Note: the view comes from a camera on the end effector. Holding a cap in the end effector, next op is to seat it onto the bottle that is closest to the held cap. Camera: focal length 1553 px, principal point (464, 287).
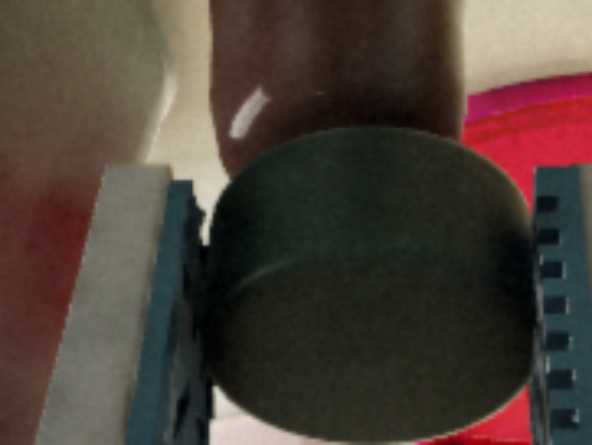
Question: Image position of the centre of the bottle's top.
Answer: (339, 170)
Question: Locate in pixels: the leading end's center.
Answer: (372, 234)
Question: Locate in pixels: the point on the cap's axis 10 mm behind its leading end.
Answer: (373, 316)
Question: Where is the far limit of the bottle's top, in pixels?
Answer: (341, 230)
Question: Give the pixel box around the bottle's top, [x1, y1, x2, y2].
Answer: [236, 104, 441, 229]
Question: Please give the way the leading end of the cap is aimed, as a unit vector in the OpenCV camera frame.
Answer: [-0.04, -0.79, 0.61]
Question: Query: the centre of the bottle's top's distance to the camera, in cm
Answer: 16.1 cm
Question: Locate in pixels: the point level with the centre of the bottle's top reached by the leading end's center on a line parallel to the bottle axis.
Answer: (371, 149)
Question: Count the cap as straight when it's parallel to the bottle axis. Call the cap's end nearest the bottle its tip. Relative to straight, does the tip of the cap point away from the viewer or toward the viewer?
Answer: away
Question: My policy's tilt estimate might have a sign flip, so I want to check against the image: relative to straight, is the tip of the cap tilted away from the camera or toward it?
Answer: The tip is tilted away from the camera.
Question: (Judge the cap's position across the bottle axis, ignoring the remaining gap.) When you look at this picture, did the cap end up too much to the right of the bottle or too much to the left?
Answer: right
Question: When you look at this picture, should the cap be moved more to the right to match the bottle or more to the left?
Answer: left
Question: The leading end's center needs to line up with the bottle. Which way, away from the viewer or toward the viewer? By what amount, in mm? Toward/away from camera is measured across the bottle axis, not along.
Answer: 3.5 mm away
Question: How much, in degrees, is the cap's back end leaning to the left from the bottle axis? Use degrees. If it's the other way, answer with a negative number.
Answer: 0
